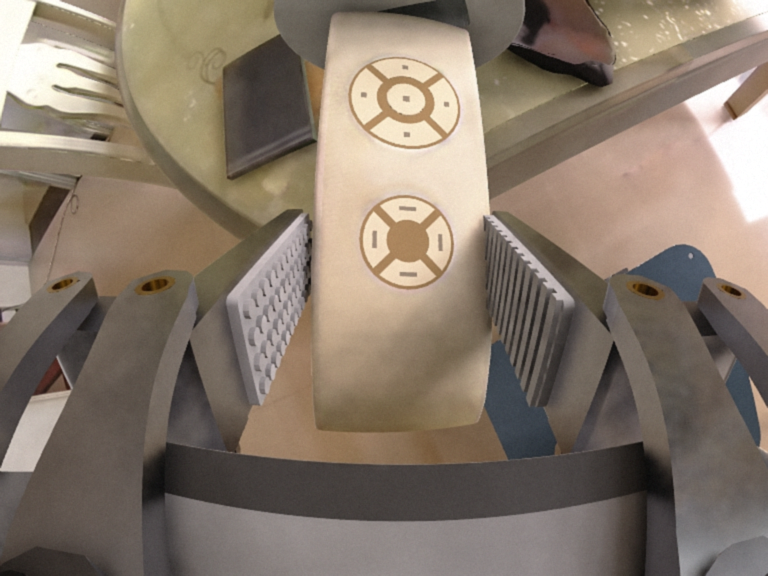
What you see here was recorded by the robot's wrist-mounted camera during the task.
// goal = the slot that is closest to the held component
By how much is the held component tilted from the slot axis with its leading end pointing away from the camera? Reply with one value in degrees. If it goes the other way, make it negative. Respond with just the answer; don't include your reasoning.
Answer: +2.1

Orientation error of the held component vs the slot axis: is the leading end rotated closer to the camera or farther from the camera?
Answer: farther

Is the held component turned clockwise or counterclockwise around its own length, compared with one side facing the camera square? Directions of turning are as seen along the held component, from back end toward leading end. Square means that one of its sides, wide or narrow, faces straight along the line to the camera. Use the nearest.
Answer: clockwise

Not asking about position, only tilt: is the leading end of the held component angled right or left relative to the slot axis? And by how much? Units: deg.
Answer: 0.9 degrees right

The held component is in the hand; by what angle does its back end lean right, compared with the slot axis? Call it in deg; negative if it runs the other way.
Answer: -0.9

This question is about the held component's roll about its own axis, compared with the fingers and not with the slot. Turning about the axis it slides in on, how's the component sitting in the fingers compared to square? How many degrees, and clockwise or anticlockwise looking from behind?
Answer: 10.4 degrees clockwise

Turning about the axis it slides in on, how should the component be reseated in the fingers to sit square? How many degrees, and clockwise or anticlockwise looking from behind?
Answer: 10.4 degrees anticlockwise

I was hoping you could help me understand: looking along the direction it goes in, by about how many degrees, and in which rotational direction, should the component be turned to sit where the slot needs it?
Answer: 28.3° counterclockwise

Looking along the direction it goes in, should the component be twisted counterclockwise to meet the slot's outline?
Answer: Yes.
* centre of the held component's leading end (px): (399, 25)
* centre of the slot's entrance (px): (399, 22)
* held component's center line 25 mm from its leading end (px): (399, 79)
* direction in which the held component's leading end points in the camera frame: [0.01, -1.00, 0.06]
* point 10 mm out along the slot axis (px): (400, 42)
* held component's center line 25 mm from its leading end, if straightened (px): (401, 80)
